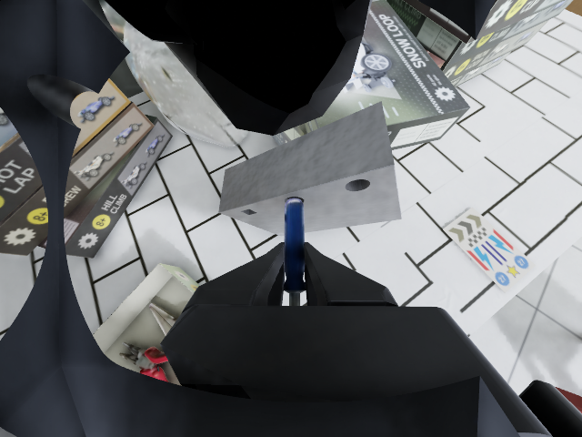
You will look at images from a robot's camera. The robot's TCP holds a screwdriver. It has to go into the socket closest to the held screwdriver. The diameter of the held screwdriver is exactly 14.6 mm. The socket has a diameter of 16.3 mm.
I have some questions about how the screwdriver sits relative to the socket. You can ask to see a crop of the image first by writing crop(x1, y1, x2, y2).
crop(230, 180, 350, 300)
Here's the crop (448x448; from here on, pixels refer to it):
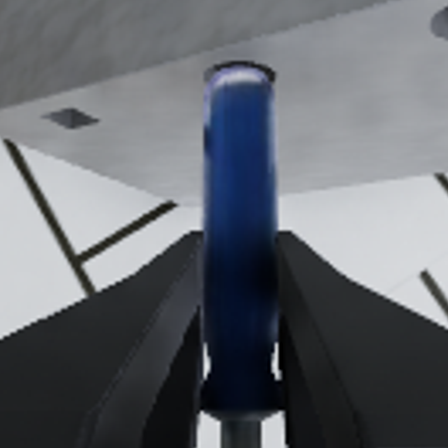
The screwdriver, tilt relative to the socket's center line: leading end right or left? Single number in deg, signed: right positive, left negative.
-1
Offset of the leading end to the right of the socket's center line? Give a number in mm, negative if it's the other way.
-0.1
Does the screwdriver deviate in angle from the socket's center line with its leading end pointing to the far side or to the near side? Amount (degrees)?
far side, 4°
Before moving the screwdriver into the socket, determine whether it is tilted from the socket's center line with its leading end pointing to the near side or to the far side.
far side
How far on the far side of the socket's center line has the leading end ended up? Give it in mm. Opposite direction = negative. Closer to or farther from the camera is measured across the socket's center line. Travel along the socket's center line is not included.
-9.2
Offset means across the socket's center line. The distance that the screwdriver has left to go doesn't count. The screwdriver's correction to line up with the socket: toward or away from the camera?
Away
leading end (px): (239, 74)
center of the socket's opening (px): (239, 77)
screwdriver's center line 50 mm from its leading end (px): (240, 324)
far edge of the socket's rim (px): (239, 92)
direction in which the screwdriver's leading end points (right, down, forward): [0.00, -0.92, 0.40]
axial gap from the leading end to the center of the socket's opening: 3.5 mm
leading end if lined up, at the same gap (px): (239, 92)
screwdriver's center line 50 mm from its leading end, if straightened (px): (237, 326)
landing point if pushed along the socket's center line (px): (239, 59)
